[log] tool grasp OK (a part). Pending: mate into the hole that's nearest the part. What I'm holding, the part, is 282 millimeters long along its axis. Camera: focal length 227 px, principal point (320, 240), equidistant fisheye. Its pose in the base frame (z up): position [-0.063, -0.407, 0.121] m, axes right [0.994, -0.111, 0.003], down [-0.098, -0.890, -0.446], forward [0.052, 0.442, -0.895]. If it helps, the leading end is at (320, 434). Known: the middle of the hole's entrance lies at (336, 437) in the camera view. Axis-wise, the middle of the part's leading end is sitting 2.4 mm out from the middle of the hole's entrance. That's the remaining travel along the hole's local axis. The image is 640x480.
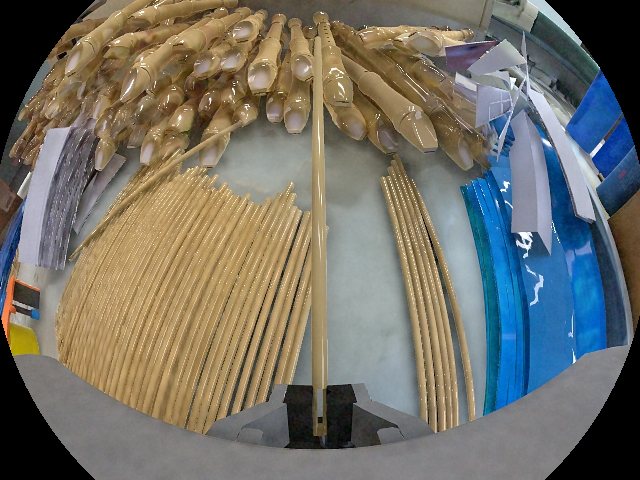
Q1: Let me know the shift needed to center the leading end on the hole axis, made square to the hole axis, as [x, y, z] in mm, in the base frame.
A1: [6.5, -0.9, 0.4]
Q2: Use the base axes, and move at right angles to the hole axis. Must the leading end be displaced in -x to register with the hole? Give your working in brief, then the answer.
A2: Move right ≈ 6.6 mm, along [0.99, -0.13, 0.05]
Move away from the camera ≈ -0.1 mm, along [0.10, 0.48, -0.87]
x: 6.6 × 0.99 + -0.1 × 0.1 = 6.5 mm
So: no
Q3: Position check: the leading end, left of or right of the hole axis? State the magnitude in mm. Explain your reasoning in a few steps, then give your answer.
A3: Leading end at (320, 434), hole at (336, 437)
Gap along the axis ≈ 2.4 mm
Pushed straight in, it lands at (320, 437)
Its miss has a component of 16.7 px left
Scale that way ≈ 2.52 px/mm
Offset = 16.7 / 2.52 = 6.6 mm
So: left, 6.6 mm
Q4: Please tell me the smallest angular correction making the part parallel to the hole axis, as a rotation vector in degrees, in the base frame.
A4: [21, -2, 0]
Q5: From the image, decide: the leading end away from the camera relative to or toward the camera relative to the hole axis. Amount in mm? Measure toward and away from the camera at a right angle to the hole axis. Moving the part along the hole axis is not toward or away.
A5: away, 0.1 mm
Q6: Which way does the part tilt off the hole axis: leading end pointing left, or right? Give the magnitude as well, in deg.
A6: right, 1°
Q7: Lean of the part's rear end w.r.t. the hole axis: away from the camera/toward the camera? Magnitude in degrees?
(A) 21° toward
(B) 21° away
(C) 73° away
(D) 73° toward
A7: B
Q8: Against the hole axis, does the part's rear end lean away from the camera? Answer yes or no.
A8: yes
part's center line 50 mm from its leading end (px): (319, 316)
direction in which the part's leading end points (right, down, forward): [0.01, 0.95, -0.32]
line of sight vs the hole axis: 37°
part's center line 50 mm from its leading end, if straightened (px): (319, 327)
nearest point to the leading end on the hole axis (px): (337, 434)
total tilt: 21°
